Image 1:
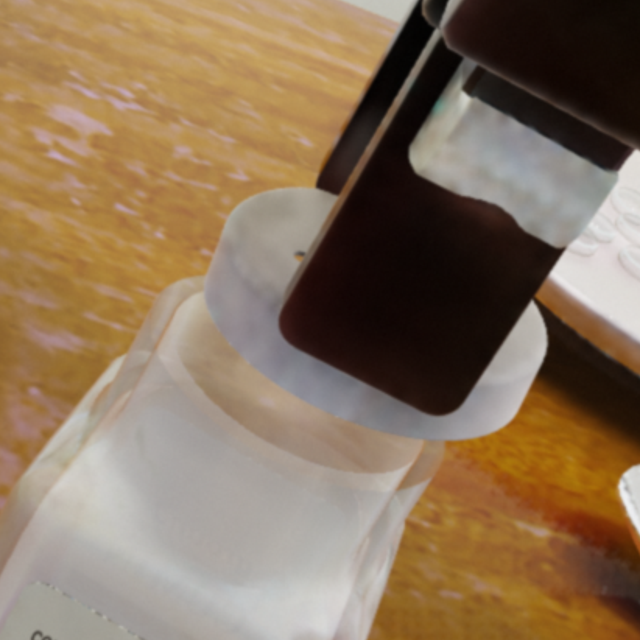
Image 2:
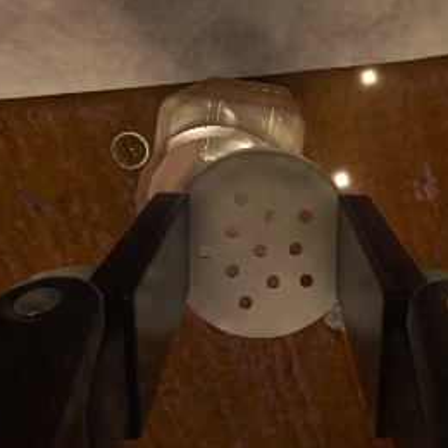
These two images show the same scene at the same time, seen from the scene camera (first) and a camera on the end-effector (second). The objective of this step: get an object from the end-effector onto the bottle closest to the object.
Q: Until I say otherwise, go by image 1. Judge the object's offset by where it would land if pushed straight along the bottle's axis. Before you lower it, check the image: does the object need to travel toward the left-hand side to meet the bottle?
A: Yes
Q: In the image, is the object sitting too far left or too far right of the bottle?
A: Right
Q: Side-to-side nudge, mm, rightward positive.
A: -3.9 mm
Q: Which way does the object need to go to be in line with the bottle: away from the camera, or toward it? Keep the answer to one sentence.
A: It needs to go toward the camera.
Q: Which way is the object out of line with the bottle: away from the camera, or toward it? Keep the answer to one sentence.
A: It is out of line away from the camera.
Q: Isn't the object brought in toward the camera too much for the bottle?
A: No
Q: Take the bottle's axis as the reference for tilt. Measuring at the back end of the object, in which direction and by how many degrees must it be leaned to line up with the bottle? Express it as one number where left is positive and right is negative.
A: -7°
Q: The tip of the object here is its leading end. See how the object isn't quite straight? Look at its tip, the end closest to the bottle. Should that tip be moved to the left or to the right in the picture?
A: Left
